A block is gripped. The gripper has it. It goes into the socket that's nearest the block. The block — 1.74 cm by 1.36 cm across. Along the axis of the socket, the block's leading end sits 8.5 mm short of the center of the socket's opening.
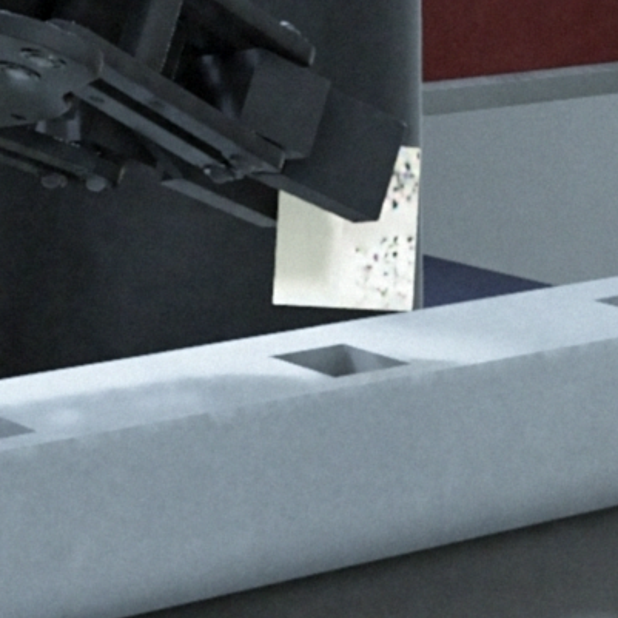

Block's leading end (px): [342, 306]
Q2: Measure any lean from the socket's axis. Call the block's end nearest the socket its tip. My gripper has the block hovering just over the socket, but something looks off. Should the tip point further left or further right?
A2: Further right.
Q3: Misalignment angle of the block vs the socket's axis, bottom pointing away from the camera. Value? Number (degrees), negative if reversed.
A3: -12
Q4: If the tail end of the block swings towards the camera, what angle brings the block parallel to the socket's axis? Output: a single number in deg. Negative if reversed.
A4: 12
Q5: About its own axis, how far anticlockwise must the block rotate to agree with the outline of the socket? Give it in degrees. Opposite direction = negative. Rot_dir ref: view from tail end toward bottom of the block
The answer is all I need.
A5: -1
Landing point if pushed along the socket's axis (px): [343, 362]
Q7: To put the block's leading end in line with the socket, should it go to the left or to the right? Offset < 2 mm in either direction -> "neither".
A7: neither
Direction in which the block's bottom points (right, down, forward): [-0.06, 1.00, 0.03]
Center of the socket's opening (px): [339, 360]
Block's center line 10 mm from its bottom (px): [345, 240]
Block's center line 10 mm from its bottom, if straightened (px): [341, 241]
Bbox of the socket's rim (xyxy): [266, 343, 412, 377]
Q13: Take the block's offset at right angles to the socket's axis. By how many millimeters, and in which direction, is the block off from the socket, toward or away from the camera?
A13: 2 mm toward the camera
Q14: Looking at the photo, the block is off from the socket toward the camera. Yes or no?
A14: Yes
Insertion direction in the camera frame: [0.01, 0.97, 0.24]
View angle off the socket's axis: 77°
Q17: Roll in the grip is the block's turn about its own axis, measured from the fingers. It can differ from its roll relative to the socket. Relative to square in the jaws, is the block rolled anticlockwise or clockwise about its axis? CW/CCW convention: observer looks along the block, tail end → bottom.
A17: Anticlockwise
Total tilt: 13°
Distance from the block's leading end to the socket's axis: 2 mm
